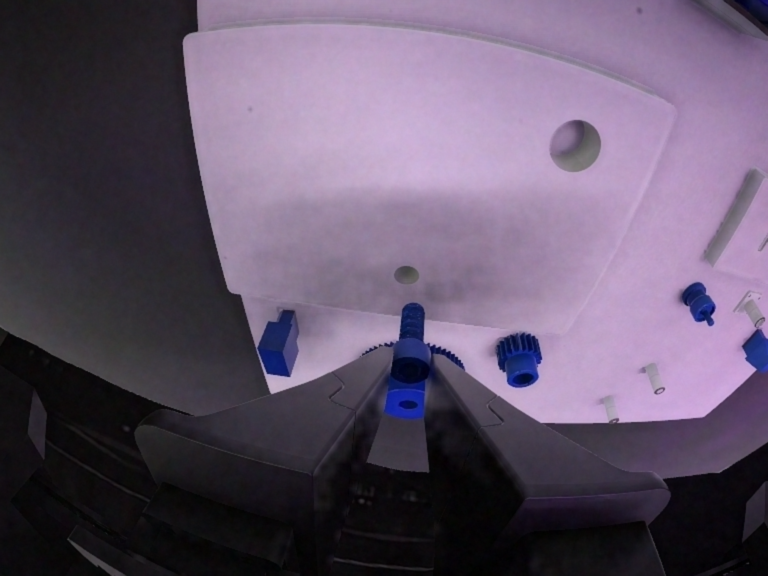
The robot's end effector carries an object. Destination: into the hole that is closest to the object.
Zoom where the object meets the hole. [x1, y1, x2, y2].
[340, 230, 520, 410]
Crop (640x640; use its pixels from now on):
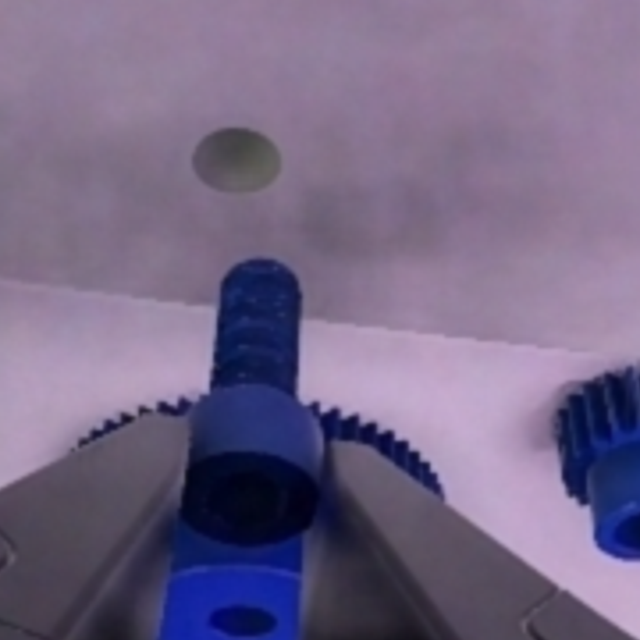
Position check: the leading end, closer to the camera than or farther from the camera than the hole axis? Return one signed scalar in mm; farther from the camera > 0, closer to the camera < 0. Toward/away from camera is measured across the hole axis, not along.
8
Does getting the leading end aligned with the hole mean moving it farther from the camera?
no
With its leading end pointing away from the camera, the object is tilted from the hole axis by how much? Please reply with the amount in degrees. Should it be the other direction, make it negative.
7
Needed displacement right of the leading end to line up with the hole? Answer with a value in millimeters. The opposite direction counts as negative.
-3
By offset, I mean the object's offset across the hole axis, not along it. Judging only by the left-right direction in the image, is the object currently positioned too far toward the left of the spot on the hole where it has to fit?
No
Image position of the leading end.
[261, 289]
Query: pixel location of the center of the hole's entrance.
[236, 163]
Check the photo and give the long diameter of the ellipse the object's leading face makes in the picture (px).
81
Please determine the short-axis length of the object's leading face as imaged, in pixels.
62
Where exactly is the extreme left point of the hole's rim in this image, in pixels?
[192, 160]
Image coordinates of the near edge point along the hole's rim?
[238, 129]
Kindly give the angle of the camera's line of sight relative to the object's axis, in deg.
39
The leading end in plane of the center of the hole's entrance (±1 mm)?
no
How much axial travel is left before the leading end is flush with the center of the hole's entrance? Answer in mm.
10 mm
